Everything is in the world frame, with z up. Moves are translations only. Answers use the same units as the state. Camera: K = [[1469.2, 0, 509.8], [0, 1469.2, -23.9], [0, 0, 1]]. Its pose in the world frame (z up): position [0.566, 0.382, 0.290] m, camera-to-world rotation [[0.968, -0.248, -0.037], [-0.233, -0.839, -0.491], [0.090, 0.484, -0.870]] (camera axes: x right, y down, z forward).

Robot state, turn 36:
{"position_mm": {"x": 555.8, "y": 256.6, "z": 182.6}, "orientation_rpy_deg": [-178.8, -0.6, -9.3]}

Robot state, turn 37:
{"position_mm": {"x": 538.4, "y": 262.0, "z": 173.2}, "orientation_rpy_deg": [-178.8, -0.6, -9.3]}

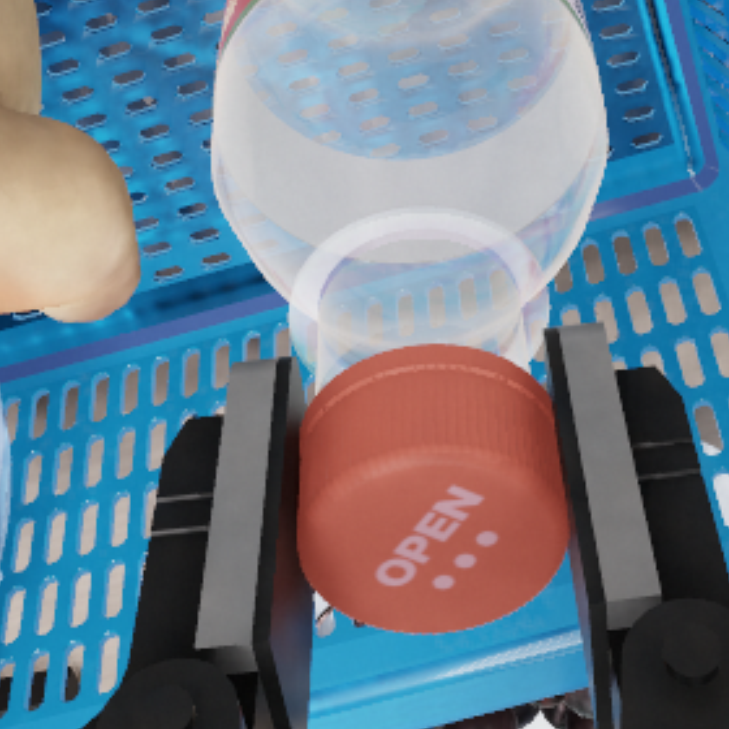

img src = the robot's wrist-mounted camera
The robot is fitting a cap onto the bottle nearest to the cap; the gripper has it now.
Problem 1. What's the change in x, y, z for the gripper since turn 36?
{"x": -17.4, "y": 5.4, "z": -9.4}

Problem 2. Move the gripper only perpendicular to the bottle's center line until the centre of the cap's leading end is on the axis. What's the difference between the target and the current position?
{"x": -0.3, "y": 0.3, "z": 0.0}

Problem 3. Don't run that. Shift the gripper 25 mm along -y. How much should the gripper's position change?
{"x": 0.0, "y": -25.0, "z": 0.0}
